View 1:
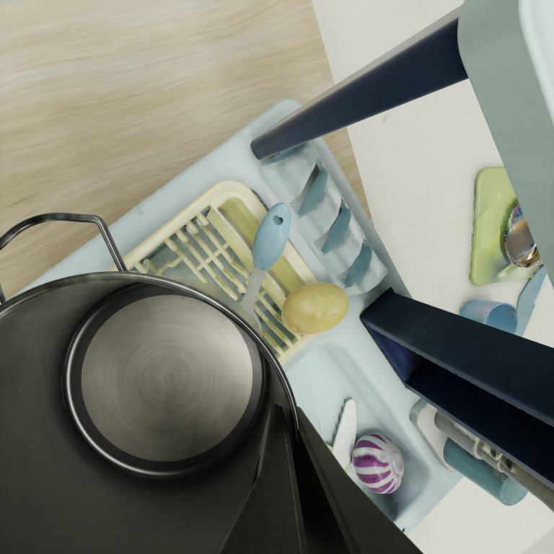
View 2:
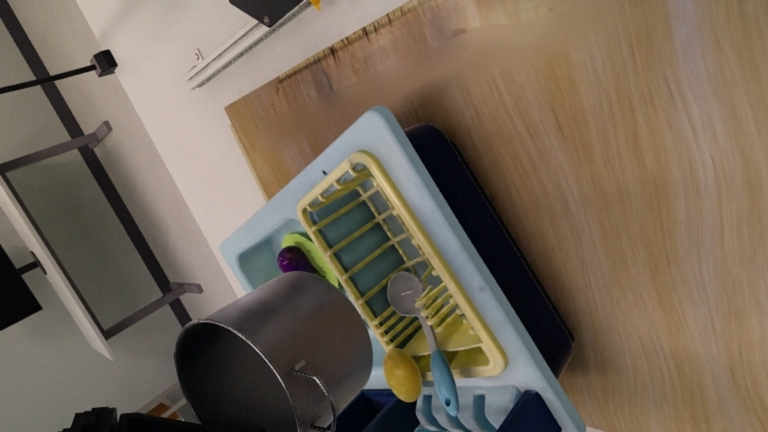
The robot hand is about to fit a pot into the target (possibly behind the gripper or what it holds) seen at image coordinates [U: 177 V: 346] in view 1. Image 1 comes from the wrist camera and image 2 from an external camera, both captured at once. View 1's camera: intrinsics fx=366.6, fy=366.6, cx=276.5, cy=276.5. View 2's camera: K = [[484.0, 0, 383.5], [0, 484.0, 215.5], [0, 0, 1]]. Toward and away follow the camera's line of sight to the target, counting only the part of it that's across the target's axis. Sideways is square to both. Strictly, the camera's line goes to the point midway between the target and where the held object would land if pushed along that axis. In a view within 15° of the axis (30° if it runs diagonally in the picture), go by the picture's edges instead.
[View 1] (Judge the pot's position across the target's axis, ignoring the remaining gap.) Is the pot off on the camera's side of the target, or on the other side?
the camera's side
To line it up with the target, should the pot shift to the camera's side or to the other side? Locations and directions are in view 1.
the other side
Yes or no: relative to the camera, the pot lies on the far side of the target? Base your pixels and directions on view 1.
No
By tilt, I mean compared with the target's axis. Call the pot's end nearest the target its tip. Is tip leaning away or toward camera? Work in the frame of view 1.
away
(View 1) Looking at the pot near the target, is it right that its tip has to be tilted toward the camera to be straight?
Yes
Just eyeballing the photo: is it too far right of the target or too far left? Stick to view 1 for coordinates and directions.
It's too far left.
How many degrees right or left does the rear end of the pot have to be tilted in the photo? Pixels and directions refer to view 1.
11° right.
